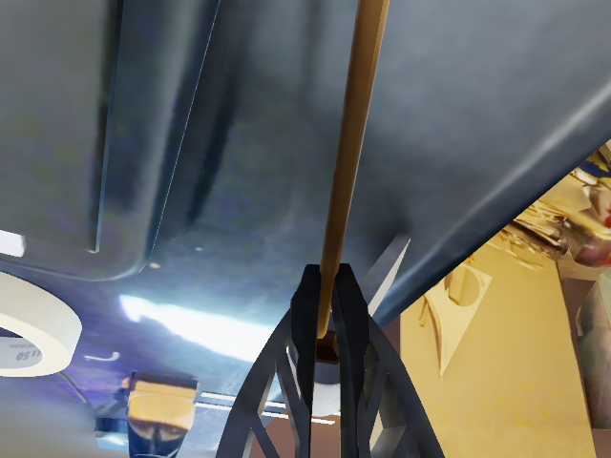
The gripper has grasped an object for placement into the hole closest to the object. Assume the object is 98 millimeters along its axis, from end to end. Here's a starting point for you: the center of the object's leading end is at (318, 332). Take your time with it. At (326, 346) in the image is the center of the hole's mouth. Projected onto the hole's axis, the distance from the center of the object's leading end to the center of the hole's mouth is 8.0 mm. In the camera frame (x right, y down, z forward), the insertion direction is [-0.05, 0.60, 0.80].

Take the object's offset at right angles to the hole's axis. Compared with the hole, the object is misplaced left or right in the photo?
Left
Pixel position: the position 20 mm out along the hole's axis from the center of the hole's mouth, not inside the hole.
(333, 318)
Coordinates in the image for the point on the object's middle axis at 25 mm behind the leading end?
(326, 283)
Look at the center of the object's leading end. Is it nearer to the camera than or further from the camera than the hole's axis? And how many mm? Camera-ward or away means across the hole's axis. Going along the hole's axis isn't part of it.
Further, 0.4 mm
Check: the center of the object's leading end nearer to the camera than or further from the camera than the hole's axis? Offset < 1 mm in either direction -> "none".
none
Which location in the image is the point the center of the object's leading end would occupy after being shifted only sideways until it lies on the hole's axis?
(329, 335)
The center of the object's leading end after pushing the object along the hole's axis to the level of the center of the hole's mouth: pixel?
(316, 342)
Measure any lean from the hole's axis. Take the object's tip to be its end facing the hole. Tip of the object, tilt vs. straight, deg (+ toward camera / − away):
7°
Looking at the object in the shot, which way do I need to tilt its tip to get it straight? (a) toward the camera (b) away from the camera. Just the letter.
b
